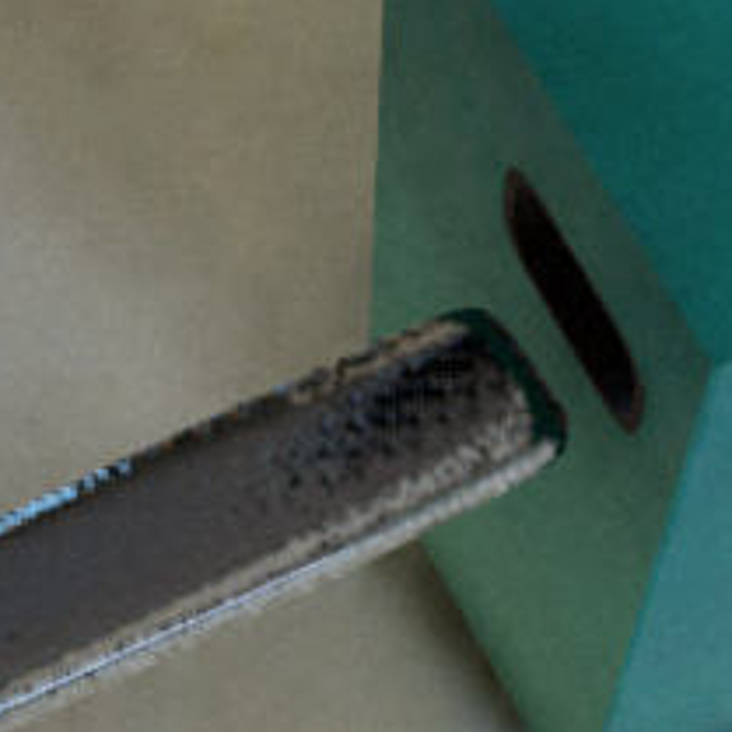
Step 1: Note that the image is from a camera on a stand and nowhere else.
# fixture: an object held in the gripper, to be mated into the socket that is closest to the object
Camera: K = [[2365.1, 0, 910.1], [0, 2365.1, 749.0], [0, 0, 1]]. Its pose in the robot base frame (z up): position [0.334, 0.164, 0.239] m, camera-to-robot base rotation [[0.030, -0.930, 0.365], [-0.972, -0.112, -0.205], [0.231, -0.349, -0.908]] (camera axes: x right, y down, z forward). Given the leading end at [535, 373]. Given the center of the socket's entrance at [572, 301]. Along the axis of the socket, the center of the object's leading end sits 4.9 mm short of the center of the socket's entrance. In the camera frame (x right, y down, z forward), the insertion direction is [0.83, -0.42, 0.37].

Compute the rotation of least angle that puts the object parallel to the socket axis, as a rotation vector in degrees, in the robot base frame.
[-1, -1, -4]
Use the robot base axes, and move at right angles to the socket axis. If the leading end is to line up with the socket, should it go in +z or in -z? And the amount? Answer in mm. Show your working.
Move down in the image ≈ -4.0 mm, along [-0.76, -0.50, -0.43]
Move away from the camera ≈ -0.1 mm, along [0.36, 0.23, -0.90]
z: -4.0 × -0.43 + -0.1 × -0.9 = 1.8 mm
So: +z, 1.8 mm
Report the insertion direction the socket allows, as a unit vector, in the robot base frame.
[0.55, -0.84, 0.00]
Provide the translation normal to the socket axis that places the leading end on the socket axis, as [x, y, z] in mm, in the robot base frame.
[3.0, 2.0, 1.8]
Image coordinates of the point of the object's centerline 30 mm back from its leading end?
[181, 539]
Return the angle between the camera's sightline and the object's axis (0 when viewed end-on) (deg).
70°
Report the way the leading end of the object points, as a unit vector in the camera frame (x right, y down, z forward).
[0.79, -0.47, 0.41]
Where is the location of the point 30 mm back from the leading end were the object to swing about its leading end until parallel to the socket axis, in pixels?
[167, 520]
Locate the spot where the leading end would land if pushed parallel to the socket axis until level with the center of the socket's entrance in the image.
[591, 350]
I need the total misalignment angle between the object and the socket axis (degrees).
4°
